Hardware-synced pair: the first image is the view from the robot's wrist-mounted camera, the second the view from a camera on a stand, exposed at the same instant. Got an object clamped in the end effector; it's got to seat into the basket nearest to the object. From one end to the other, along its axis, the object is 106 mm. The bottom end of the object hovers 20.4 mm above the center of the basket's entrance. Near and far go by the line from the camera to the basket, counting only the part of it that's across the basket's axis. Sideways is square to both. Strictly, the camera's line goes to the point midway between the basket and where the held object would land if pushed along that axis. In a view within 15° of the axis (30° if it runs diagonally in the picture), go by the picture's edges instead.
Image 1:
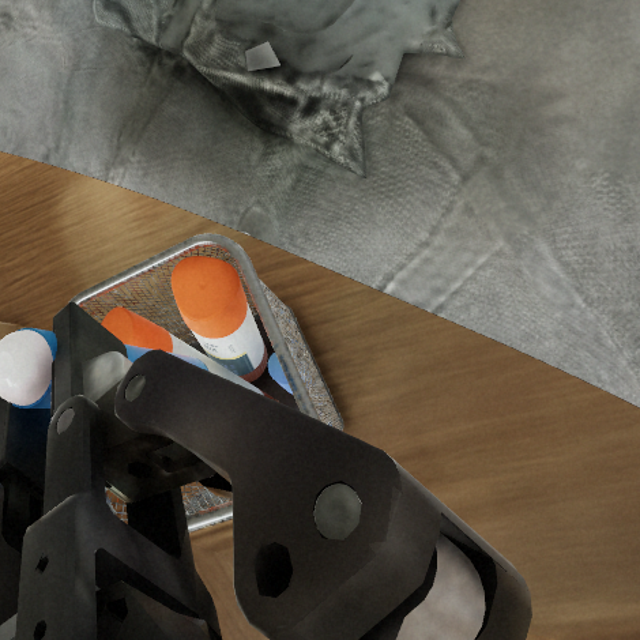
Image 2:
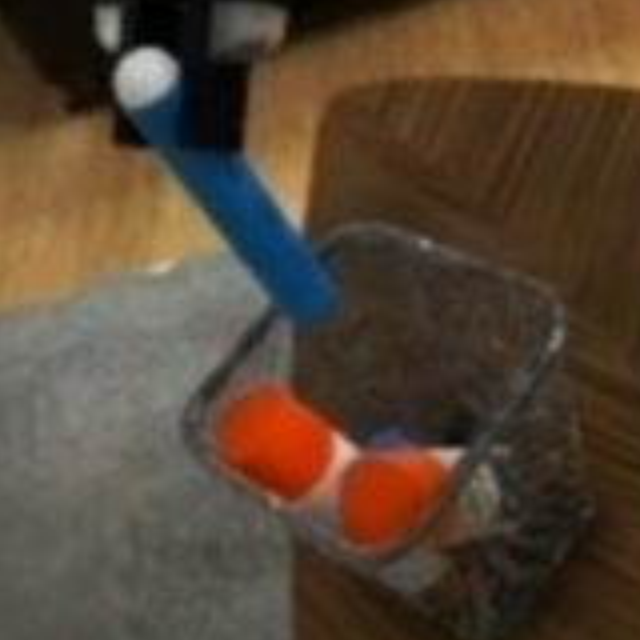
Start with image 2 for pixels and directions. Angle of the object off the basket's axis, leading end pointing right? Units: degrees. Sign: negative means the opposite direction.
1
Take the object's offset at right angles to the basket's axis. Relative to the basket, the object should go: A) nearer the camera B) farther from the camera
A
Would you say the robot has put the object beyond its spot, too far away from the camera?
Yes
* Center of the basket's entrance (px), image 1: (171, 380)
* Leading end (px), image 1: (189, 381)
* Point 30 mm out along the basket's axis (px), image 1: (135, 377)
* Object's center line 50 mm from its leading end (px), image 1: (121, 375)
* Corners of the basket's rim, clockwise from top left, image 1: (58, 313), (224, 231), (329, 473), (114, 540)
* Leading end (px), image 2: (308, 301)
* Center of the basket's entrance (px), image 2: (360, 374)
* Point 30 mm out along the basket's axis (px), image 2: (320, 317)
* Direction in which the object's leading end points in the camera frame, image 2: [0.48, 0.61, 0.63]
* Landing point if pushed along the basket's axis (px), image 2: (335, 339)
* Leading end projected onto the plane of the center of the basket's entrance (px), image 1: (211, 382)
